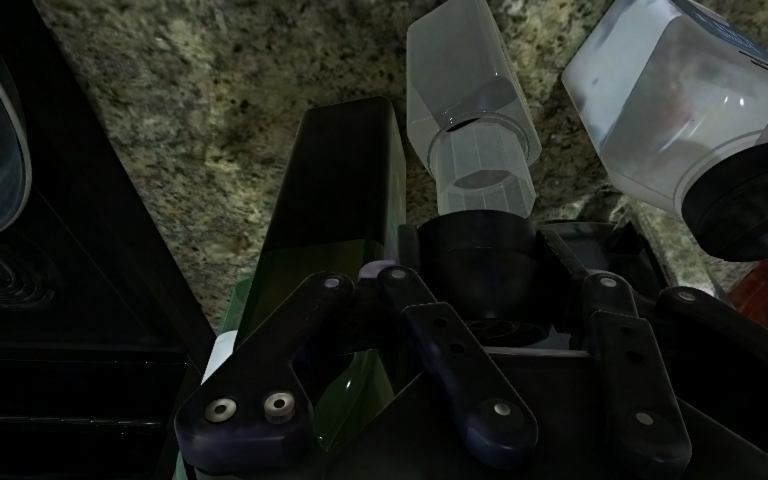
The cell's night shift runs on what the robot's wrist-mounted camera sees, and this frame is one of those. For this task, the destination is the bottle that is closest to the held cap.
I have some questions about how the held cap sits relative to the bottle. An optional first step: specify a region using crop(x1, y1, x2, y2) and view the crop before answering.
crop(300, 70, 570, 340)
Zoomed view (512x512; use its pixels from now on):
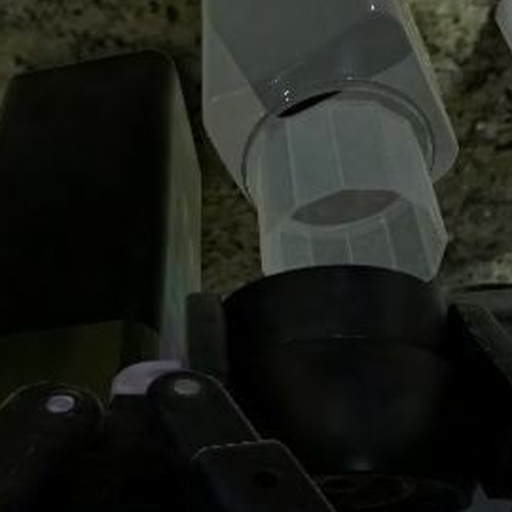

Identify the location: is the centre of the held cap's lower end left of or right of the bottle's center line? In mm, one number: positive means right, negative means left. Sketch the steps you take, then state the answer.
Leading end at [326, 320], bottle at [353, 255]
Gap along the axis ≈ 22.2 mm
Pushed straight on, it lands at [316, 248]
Its miss has a component of 35.1 px left
Scale that way ≈ 4.53 px/mm
Offset = 35.1 / 4.53 = 7.7 mm
Answer: -7.7

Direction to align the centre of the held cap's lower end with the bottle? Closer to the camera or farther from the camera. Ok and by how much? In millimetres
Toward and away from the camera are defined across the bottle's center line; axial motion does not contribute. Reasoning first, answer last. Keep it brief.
Leading end at [326, 320], bottle at [353, 255]
Gap along the axis ≈ 22.2 mm
Pushed straight on, it lands at [316, 248]
Its miss has a component of 13.5 px closer to the camera
Scale that way ≈ 3.22 px/mm
Offset = 13.5 / 3.22 = 4.2 mm
Answer: 4.2 mm farther

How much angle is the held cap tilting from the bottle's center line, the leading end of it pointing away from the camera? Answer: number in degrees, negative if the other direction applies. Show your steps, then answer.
If it were straight, the held cap would be seen about 48° from end-on
It's seen about 64° from end-on
Its back end leans 64 - 48 = 16° farther from the camera, so its leading end points closer to the camera
Answer: -16

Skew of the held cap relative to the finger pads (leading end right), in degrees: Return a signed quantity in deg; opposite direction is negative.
-1
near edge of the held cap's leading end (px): [312, 265]
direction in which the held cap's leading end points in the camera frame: [0.02, -0.90, 0.44]
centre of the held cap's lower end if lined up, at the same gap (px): [366, 327]
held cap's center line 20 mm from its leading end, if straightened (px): [336, 396]
